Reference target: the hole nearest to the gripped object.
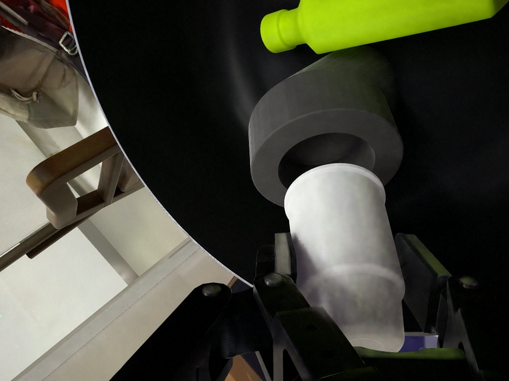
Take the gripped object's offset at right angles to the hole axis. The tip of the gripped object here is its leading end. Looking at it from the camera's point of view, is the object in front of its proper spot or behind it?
front
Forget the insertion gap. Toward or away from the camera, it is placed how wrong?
Too much toward the camera
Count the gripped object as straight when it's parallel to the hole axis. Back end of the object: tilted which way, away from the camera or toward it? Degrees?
Toward the camera, 10°
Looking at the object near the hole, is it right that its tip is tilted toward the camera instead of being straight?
No
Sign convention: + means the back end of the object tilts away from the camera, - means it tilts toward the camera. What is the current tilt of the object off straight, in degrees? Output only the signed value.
-10
